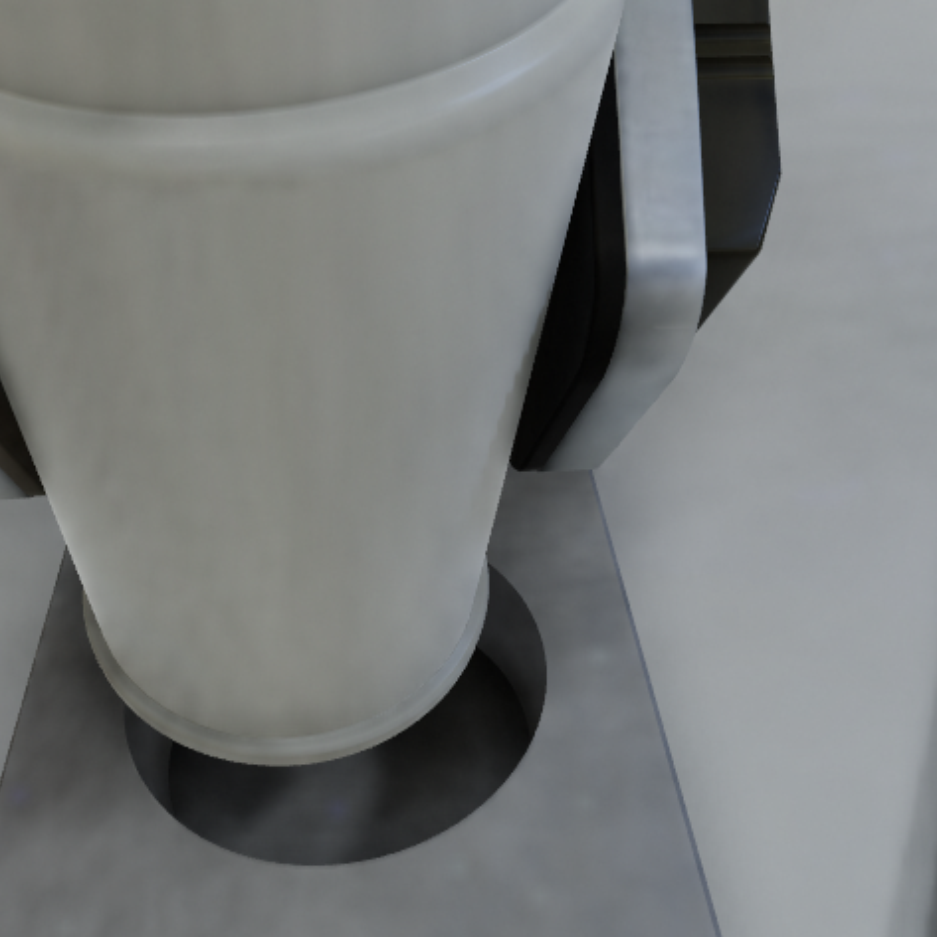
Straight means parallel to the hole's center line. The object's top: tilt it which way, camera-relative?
Away from the camera.
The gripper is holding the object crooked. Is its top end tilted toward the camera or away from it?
toward
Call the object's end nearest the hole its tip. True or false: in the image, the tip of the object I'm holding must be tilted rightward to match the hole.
True
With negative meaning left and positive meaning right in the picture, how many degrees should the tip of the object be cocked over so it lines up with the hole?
6°
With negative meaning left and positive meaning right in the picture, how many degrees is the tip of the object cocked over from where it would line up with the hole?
-6°
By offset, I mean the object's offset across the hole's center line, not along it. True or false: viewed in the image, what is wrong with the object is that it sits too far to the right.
False
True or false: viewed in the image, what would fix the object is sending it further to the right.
True
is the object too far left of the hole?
yes
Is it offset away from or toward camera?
Away
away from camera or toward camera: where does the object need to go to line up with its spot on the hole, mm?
toward camera, 9.1 mm
